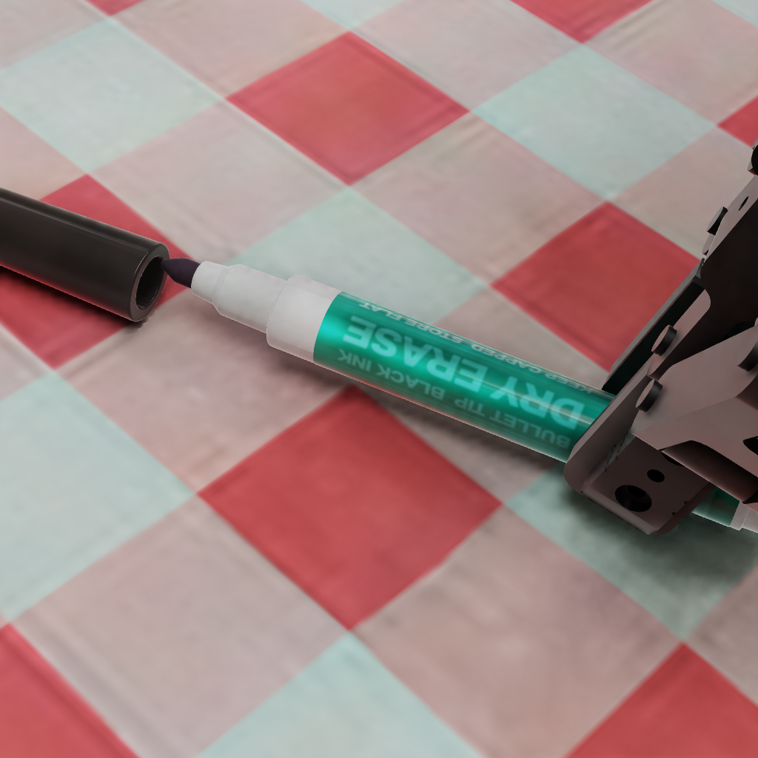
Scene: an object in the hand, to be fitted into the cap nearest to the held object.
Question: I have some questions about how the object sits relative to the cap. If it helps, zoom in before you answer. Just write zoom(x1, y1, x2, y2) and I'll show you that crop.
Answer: zoom(140, 150, 320, 330)
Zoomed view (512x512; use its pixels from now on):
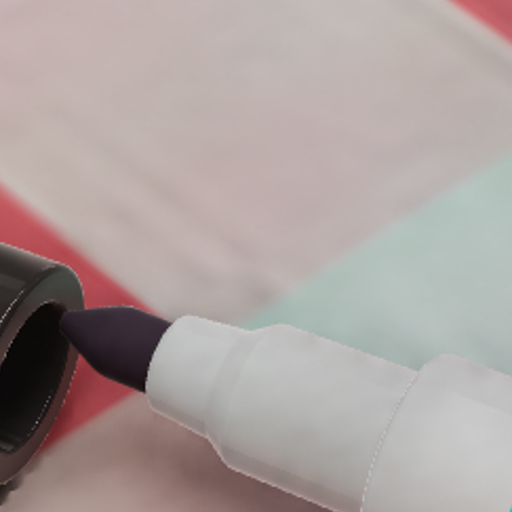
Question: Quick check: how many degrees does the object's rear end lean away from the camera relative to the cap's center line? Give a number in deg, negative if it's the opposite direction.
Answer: 1
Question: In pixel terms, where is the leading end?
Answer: (62, 320)
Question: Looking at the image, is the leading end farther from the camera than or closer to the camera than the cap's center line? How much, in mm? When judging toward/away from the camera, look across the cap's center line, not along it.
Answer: 2.9 mm closer
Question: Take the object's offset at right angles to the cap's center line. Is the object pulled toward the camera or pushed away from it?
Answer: pulled
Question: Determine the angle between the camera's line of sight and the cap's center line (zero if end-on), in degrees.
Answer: 68
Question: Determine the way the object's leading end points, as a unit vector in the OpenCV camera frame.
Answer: [-0.91, -0.36, 0.21]
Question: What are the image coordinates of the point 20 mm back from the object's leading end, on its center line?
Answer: (323, 421)
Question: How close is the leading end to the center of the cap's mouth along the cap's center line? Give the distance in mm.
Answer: 1.9 mm
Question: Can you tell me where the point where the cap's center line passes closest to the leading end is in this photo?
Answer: (53, 387)
